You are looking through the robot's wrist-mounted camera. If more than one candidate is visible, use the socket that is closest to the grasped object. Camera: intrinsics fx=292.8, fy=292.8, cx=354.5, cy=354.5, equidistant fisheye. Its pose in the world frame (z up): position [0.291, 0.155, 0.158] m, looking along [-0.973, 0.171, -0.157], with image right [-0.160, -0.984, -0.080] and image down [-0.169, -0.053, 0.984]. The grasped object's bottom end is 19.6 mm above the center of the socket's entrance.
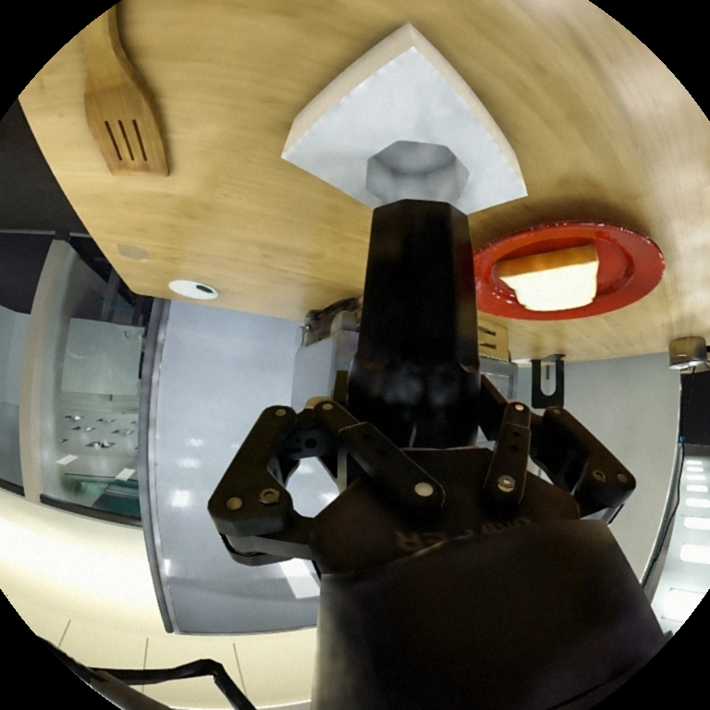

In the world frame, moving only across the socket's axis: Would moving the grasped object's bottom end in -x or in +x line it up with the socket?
+x

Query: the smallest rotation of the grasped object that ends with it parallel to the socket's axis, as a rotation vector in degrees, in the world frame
[0, 16, 0]

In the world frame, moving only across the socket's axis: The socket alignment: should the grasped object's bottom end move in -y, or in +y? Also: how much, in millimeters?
+y, 1 mm

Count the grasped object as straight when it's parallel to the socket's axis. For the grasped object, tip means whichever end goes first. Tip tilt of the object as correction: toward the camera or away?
As correction, the tip should be tilted 16° away from the camera.

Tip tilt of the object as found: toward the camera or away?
As found, the tip is tilted 16° toward the camera.

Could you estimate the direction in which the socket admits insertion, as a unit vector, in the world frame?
[0.00, 0.00, -1.00]

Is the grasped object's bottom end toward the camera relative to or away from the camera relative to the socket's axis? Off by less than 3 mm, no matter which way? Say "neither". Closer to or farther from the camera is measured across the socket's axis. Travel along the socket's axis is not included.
Away

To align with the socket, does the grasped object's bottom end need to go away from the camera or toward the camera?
Toward
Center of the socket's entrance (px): [415, 179]
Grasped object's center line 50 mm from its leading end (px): [418, 306]
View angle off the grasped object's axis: 69°
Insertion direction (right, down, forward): [0.08, -0.98, 0.16]
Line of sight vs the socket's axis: 46°
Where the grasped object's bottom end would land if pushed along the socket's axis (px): [418, 190]
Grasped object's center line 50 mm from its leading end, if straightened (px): [418, 301]
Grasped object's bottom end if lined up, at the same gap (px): [416, 206]
